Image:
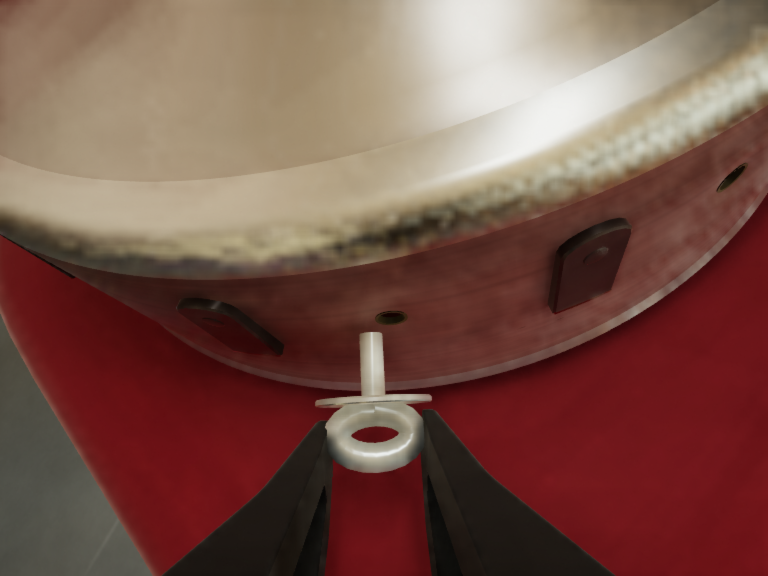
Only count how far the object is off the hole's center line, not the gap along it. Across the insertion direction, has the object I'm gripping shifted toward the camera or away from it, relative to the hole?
It has shifted away from the camera.

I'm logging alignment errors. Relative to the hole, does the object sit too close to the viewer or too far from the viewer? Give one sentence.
It sits too far from the viewer.

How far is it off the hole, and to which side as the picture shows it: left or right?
5.3 mm to the left

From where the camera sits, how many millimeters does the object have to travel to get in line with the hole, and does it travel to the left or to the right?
5.3 mm, to the right

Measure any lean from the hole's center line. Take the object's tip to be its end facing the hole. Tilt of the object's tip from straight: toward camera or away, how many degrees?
Toward, 11.8°

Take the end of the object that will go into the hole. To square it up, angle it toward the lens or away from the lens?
Away from the lens

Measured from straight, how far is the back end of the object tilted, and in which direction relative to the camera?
11.8°, away from the camera
